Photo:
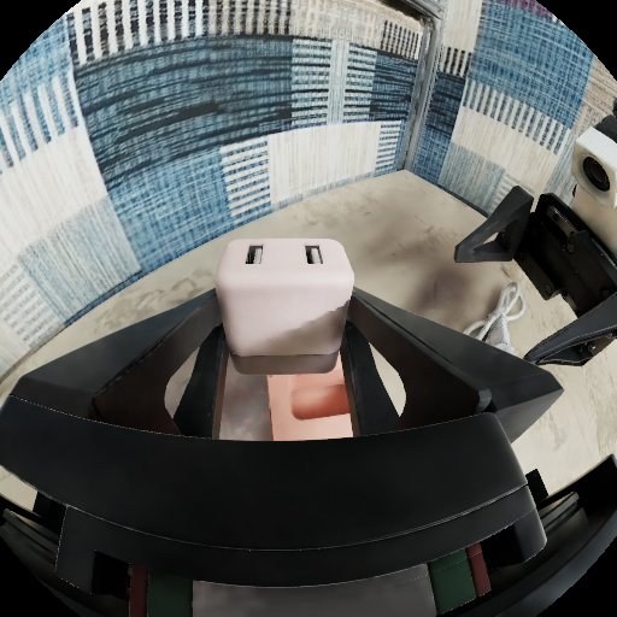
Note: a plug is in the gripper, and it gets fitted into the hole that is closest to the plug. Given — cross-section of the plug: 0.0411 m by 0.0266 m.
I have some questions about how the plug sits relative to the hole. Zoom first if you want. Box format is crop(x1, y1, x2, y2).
crop(180, 200, 470, 490)
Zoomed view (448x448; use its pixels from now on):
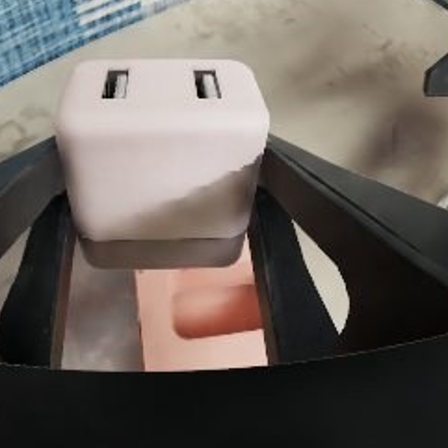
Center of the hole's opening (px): (226, 298)
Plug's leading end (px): (162, 266)
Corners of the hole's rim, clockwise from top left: (165, 270), (272, 257), (288, 324), (174, 341)
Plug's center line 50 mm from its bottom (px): (161, 130)
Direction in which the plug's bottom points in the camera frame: [-0.06, 0.75, 0.65]
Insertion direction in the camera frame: [-0.05, 0.60, 0.80]
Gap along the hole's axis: 35.4 mm
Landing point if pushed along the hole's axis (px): (164, 302)
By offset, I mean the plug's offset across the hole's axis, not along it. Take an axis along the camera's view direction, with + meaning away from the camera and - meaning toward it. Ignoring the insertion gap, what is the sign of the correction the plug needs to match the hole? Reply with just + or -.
+
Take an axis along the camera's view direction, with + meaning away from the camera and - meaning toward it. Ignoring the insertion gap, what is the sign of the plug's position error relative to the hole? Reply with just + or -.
-
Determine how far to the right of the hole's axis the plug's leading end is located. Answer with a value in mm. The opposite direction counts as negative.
-22.8
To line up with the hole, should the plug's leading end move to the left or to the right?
Right
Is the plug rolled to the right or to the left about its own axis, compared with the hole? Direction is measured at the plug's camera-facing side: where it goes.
Left
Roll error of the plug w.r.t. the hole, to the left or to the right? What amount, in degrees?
Left, 4°
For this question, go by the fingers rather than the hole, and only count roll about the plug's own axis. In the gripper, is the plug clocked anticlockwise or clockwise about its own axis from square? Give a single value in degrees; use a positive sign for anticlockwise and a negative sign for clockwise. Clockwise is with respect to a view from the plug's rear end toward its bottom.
1
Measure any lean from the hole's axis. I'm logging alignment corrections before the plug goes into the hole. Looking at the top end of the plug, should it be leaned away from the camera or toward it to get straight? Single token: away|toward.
toward
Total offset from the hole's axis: 23.4 mm
